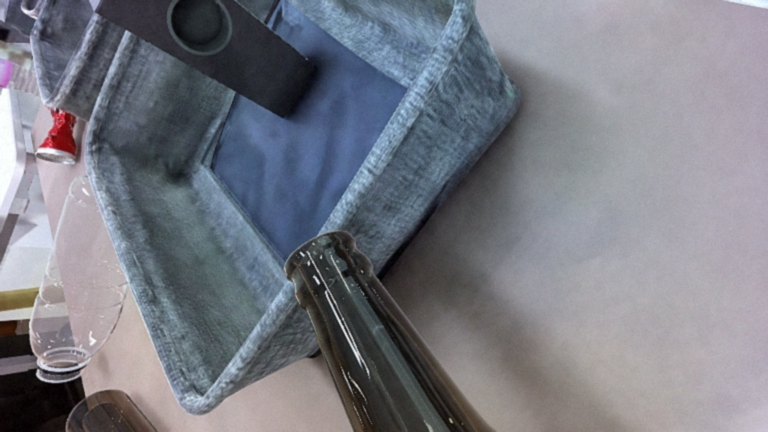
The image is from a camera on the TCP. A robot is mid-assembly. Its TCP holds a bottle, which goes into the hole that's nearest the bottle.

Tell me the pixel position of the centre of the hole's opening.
[201, 24]
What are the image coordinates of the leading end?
[317, 250]
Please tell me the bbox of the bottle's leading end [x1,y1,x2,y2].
[281, 228, 349, 271]
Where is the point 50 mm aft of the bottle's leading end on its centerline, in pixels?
[394, 388]
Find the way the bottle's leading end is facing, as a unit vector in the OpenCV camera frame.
[-0.52, -0.78, 0.33]
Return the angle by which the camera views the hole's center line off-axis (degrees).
22°
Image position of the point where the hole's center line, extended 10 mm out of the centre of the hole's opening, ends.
[206, 31]
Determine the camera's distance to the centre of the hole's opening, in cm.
26.2 cm
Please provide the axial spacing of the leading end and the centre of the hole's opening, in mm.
178 mm
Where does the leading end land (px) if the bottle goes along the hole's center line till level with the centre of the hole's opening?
[177, 46]
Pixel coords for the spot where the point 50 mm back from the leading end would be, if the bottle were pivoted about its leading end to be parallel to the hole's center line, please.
[405, 379]
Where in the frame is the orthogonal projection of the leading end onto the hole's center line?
[359, 212]
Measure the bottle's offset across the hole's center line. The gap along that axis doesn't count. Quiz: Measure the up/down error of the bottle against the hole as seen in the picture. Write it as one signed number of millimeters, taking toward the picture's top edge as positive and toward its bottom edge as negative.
-8 mm
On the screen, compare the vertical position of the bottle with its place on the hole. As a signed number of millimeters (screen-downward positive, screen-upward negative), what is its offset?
+8 mm
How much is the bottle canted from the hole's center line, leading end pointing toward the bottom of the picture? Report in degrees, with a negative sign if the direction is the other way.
-13
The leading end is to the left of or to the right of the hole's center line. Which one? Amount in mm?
Left, 18 mm
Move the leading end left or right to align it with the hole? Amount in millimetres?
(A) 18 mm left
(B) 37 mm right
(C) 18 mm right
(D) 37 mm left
C
